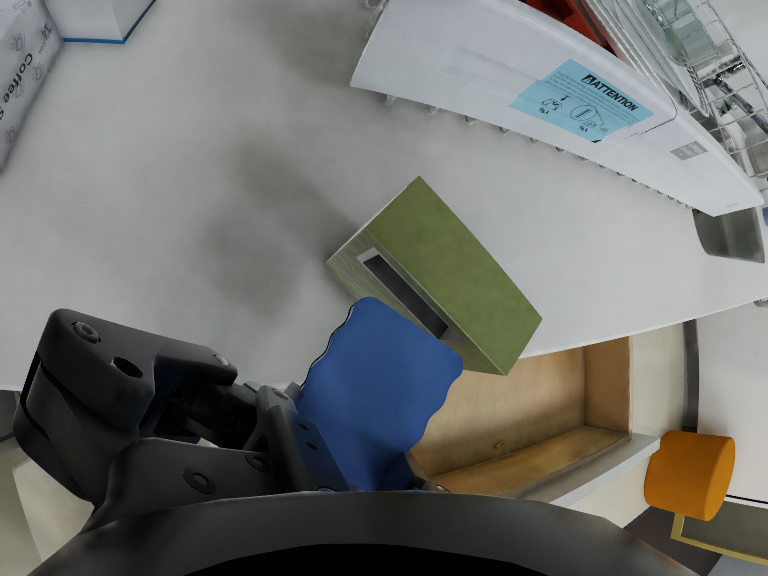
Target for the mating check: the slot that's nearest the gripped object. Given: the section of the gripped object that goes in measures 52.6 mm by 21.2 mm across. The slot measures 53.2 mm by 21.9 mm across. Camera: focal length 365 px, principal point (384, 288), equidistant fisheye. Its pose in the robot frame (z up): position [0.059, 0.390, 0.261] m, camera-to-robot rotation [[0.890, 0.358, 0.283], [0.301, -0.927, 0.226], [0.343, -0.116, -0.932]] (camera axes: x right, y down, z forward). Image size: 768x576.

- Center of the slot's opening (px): (411, 300)
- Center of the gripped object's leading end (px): (413, 326)
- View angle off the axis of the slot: 70°
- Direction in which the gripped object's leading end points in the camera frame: [0.54, -0.81, 0.20]
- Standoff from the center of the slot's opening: 10.5 mm
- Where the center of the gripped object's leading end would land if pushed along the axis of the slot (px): (427, 308)
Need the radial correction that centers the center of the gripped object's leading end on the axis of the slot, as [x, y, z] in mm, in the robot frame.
[-5.3, 2.3, -8.2]
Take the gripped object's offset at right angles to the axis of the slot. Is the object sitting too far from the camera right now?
No
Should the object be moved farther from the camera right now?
Yes
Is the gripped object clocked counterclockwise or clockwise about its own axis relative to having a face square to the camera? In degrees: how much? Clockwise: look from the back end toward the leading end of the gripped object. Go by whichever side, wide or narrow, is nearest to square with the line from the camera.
Clockwise, 10°
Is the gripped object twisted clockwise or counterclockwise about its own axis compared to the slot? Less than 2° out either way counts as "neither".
Counterclockwise
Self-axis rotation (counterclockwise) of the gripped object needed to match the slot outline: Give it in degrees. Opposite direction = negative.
-9
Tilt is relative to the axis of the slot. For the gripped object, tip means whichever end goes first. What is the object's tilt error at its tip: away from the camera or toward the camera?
The tip is off by 8° toward the camera.
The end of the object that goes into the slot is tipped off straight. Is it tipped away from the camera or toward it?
toward
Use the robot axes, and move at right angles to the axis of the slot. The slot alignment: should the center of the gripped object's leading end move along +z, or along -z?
-z
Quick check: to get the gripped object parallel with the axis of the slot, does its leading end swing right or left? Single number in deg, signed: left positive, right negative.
-7
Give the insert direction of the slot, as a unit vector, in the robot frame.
[0.40, 0.92, 0.00]
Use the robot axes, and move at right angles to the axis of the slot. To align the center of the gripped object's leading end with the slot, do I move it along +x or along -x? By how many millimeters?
-x, 5.3 mm
